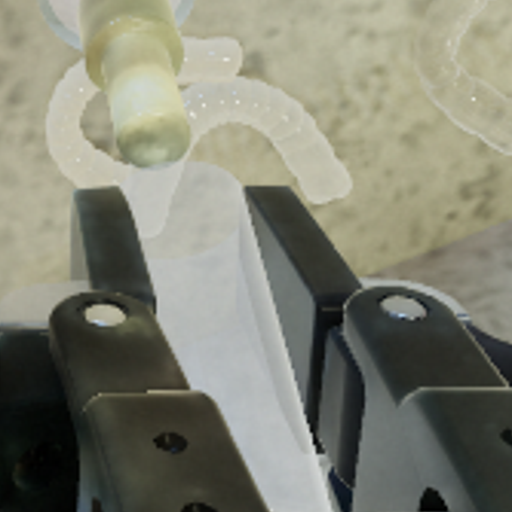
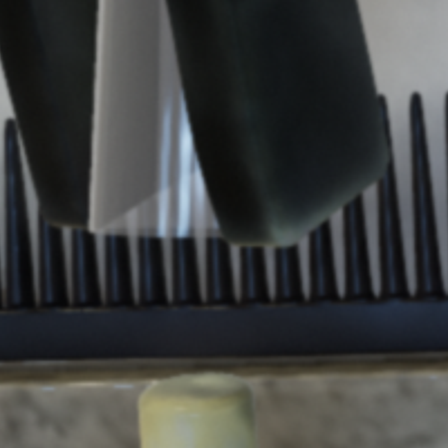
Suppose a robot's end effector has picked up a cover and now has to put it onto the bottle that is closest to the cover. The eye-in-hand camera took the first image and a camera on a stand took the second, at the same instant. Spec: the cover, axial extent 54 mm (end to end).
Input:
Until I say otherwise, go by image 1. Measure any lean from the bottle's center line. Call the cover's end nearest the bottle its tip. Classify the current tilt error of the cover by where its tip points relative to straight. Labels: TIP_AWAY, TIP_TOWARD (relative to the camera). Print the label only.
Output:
TIP_TOWARD
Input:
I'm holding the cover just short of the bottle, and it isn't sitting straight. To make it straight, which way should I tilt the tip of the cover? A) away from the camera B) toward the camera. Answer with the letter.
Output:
A
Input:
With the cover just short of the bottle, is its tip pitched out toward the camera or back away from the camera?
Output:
Out toward the camera
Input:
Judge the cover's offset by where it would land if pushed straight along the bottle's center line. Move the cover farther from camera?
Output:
No
